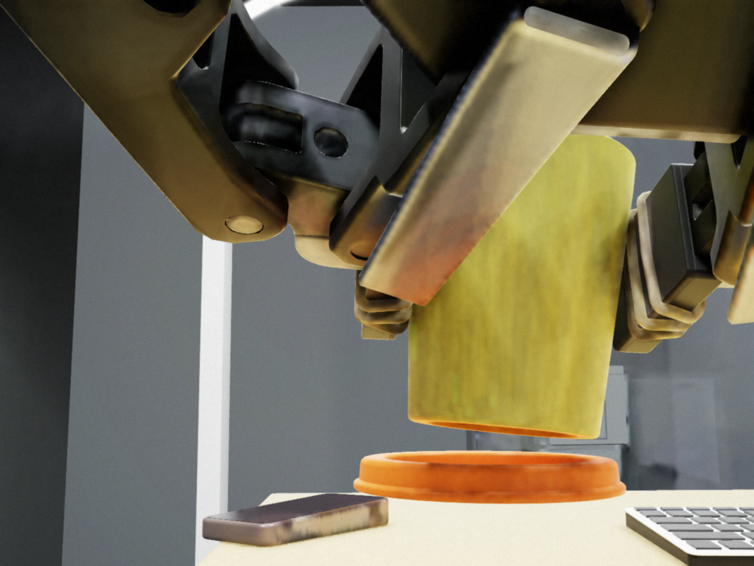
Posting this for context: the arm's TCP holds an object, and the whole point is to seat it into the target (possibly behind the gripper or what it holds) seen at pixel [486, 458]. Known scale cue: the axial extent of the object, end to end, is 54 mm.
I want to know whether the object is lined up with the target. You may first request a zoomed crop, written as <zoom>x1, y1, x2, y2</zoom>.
<zoom>290, 100, 720, 530</zoom>
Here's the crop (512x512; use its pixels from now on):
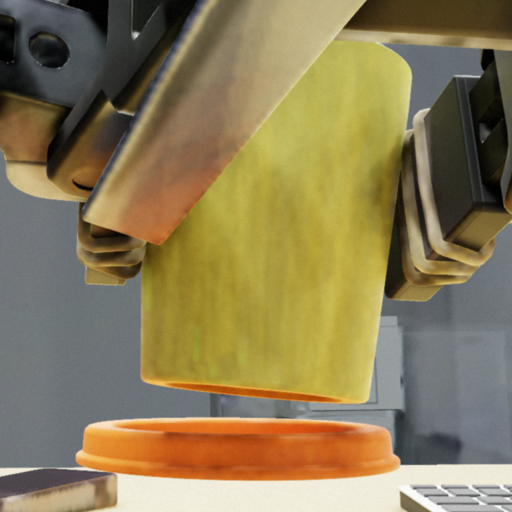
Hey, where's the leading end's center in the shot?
(252, 393)
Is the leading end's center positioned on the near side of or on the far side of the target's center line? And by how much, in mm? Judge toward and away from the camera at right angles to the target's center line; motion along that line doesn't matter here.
Unclear from this view: probably between 10.0 mm to the near side and 2.0 mm to the far side. I'd look again from closer, or from another side.
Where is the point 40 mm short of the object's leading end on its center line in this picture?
(269, 153)
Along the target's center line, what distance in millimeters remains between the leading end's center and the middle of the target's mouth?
5.5 mm
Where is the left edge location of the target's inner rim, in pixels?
(115, 426)
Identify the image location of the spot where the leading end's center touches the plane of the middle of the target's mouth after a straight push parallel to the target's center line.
(253, 428)
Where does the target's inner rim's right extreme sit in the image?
(358, 426)
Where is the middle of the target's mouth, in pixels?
(234, 426)
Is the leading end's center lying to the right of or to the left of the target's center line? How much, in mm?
Right, 3.0 mm
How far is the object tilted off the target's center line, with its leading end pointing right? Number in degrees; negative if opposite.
-6
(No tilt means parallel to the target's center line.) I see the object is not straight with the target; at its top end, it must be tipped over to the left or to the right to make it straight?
It must be tipped to the left.
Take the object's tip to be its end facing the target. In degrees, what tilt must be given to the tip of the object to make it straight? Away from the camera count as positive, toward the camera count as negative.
+4°
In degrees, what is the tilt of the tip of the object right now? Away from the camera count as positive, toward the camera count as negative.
-4°
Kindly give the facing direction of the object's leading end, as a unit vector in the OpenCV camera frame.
[-0.10, 0.97, -0.20]
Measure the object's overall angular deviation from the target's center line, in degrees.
7 deg
